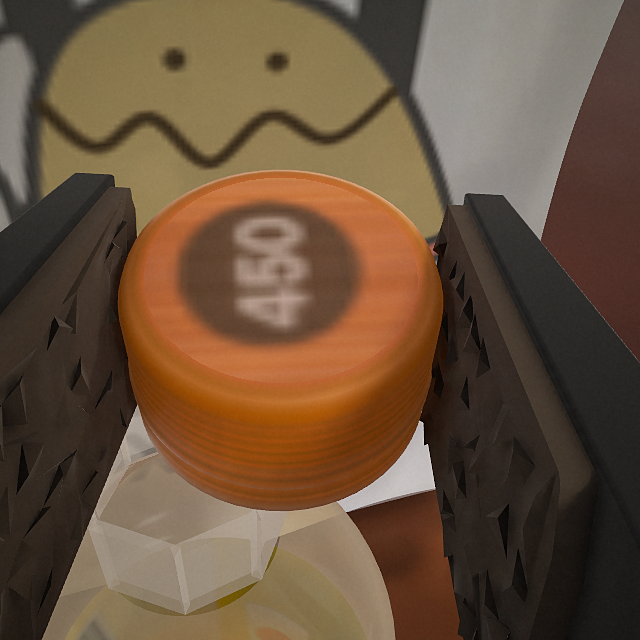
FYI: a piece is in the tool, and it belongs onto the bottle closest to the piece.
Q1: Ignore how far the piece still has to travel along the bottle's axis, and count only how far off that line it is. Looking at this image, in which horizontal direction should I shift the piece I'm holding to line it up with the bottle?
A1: To the left.
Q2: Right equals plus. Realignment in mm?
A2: -12 mm
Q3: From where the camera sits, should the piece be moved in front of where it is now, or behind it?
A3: in front
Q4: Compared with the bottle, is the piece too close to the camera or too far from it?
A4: Too far
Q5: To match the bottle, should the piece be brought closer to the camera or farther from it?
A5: Closer
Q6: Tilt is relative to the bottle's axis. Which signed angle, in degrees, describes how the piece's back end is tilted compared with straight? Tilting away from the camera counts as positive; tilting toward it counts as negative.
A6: -5°
